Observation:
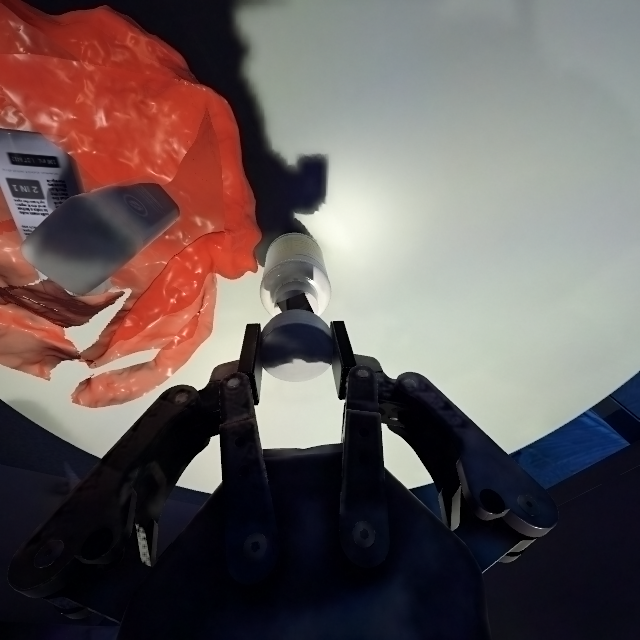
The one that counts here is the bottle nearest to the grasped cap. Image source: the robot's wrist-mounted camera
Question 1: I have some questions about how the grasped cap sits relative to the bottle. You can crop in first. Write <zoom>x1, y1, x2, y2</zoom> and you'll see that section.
<zoom>200, 230, 360, 390</zoom>
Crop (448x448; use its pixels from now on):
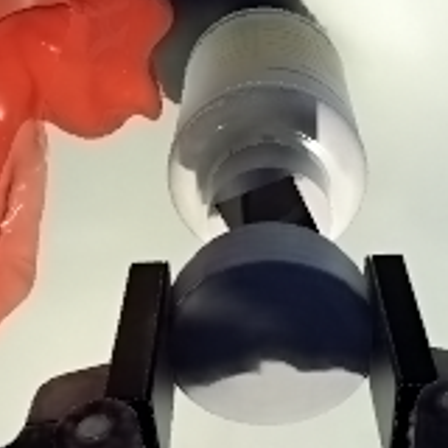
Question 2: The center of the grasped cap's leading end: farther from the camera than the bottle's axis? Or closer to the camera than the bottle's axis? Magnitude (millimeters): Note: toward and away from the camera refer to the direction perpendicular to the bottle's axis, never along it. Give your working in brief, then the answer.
Leading end at (270,299), bottle at (270,222)
Gap along the axis ≈ 45.0 mm
Pushed straight on, it lands at (267,188)
Its miss has a component of 34.1 px closer to the camera
Scale that way ≈ 3.43 px/mm
Offset = 34.1 / 3.43 = 9.9 mm
Final answer: closer, 9.9 mm
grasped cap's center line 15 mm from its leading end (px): (271,347)
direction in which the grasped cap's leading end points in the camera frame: [-0.09, -0.55, 0.83]
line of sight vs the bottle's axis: 32 degrees
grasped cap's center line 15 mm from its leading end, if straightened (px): (271,349)
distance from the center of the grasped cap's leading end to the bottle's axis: 10.0 mm
